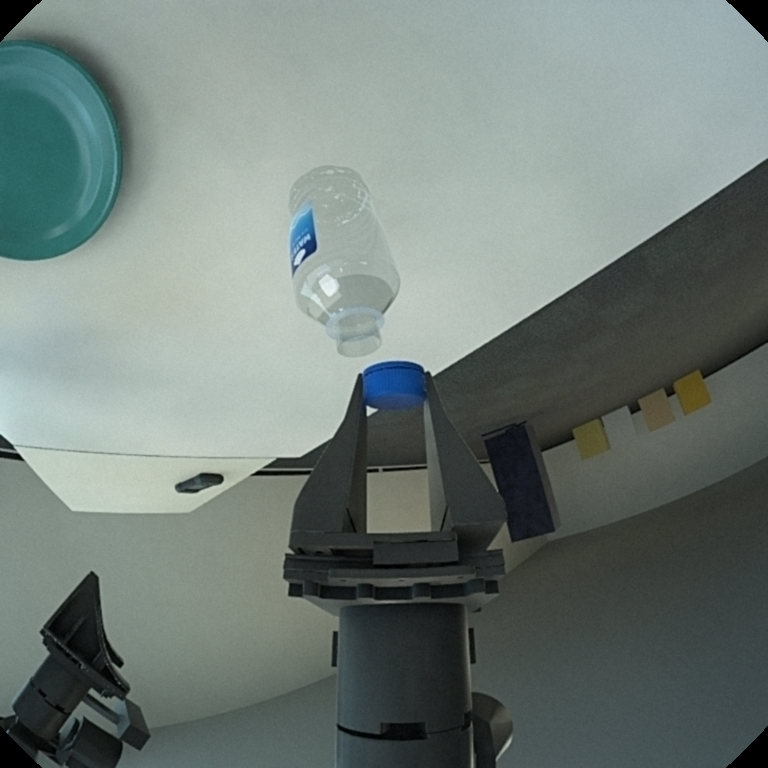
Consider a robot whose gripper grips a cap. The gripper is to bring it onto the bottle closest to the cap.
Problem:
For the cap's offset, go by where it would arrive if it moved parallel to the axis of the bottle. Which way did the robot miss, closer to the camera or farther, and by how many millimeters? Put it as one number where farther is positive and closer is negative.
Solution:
-2.7 mm

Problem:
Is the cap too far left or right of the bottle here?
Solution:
right

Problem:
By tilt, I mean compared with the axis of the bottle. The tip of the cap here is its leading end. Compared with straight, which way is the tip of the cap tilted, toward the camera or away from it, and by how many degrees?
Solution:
Toward the camera, 3°

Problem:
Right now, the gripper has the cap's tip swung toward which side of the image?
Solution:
Right

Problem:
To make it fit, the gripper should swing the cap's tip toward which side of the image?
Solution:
Left
